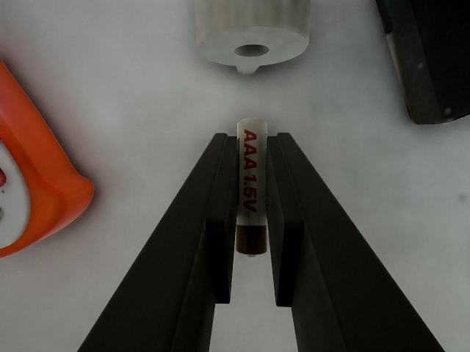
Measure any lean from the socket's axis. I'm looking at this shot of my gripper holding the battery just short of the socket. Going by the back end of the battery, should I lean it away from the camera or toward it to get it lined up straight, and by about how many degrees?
Away from the camera, 19°
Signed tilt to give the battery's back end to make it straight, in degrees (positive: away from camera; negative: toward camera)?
+19°
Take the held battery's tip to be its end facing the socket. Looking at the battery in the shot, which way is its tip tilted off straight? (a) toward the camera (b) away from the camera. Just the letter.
b
